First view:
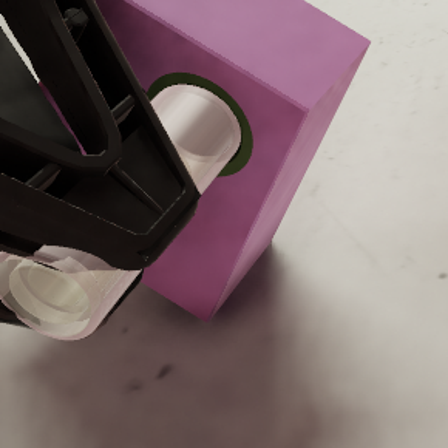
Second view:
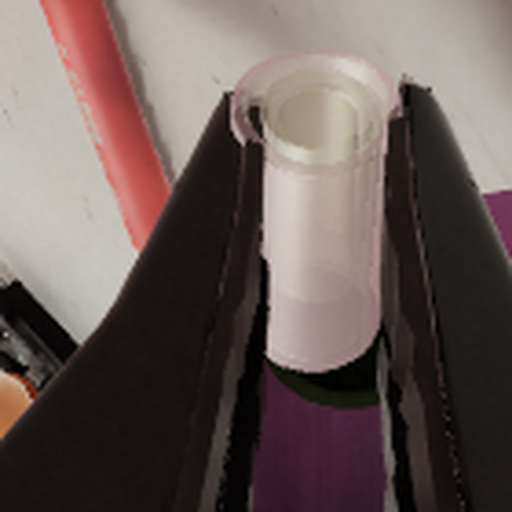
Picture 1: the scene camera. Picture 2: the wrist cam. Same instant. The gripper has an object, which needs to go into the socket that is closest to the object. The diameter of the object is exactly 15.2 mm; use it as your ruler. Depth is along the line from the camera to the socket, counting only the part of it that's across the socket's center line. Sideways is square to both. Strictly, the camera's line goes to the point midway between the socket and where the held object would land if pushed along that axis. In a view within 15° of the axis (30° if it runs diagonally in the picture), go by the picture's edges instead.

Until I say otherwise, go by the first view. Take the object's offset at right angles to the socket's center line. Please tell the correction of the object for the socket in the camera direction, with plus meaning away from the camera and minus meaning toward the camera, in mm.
+4.2 mm
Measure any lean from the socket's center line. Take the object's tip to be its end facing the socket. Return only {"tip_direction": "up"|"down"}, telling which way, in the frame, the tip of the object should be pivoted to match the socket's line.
{"tip_direction": "down"}
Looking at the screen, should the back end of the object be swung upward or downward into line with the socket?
upward
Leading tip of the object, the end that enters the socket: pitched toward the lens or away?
Away
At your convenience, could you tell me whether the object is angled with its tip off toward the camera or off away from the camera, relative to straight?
Away
